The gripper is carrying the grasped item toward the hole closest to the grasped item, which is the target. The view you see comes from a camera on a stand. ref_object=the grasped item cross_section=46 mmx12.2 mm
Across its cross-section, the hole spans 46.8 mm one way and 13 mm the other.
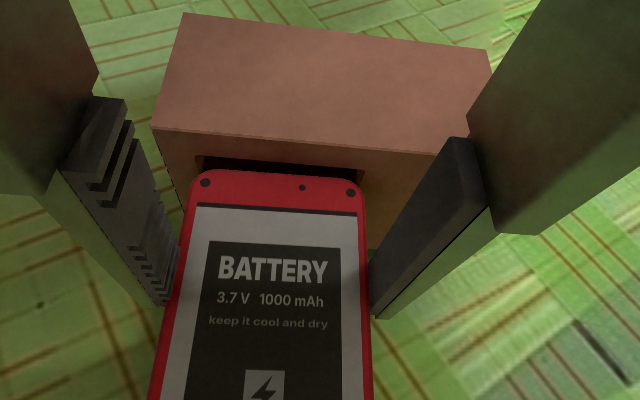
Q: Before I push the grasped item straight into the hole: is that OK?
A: Yes. It's lined up and straight, so push it straight in.

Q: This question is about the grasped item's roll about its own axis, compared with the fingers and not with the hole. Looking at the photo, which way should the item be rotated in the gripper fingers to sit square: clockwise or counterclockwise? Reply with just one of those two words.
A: clockwise

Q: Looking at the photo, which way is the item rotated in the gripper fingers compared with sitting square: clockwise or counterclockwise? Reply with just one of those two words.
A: counterclockwise

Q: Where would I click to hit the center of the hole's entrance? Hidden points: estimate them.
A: [280, 175]

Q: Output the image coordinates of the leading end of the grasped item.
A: [280, 183]

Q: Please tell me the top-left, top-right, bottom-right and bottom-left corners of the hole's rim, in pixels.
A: [193, 154], [366, 169], [356, 193], [200, 180]

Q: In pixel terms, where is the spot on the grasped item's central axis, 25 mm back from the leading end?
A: [273, 268]

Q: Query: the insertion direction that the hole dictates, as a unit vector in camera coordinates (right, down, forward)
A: [0.02, -0.87, 0.48]

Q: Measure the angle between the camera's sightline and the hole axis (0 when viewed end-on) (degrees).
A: 58

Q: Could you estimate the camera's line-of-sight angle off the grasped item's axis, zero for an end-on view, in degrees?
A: 59

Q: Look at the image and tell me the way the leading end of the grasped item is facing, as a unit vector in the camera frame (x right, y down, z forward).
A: [0.01, -0.87, 0.49]

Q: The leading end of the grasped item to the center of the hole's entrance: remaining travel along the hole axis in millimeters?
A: 3.0 mm

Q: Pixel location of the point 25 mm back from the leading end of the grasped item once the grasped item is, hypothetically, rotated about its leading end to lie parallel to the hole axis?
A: [272, 268]

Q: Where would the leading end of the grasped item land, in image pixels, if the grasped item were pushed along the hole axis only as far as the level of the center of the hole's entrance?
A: [280, 174]

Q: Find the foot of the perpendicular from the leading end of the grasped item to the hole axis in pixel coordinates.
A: [280, 184]
